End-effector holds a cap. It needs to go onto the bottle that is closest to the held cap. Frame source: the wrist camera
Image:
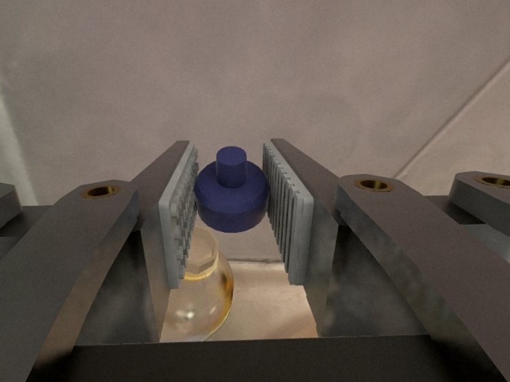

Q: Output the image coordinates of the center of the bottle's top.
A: (195, 243)
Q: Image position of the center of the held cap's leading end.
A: (231, 204)
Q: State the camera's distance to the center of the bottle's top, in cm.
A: 11.3 cm
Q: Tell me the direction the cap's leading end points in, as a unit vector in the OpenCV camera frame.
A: [0.01, 0.66, 0.75]
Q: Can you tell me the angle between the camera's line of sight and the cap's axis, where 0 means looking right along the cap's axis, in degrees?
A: 40.9°
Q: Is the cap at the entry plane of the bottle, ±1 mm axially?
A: No
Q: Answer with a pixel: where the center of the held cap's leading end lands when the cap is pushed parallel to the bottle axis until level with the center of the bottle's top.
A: (217, 239)
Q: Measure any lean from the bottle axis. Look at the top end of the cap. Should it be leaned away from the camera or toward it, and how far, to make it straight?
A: Away from the camera, 4.4 degrees
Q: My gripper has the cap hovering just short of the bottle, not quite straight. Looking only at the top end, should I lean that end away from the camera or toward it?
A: Away from the camera.
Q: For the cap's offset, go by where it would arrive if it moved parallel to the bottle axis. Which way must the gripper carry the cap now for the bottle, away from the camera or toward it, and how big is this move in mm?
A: Toward the camera, 5.4 mm.
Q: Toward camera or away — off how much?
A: 5.4 mm away from the camera.
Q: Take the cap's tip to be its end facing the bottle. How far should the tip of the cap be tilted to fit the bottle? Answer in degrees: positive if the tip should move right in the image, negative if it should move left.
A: -14.8°
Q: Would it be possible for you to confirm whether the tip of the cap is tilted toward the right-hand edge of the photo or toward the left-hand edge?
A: It is tilted toward the right-hand edge.
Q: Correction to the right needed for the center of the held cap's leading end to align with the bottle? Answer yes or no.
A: No
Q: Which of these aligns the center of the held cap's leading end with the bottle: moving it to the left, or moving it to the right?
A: Left
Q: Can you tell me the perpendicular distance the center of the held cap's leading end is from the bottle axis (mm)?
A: 9.5 mm
